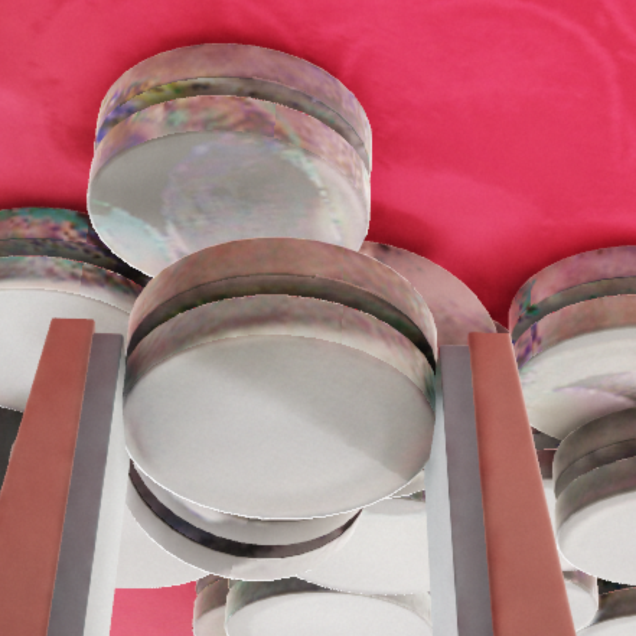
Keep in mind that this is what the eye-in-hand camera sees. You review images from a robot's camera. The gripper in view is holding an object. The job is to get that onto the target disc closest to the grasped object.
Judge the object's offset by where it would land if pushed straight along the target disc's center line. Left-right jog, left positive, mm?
7.1 mm

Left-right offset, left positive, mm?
-7.1 mm

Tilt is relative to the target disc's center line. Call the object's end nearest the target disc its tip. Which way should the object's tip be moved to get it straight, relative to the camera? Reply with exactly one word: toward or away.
toward

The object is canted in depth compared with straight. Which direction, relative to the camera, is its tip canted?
Away from the camera

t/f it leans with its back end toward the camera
true

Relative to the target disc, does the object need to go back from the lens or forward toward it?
Back from the lens, 7.7 mm.

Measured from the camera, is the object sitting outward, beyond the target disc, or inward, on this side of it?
Inward

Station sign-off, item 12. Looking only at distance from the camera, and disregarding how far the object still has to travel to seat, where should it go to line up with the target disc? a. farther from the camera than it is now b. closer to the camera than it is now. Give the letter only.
a
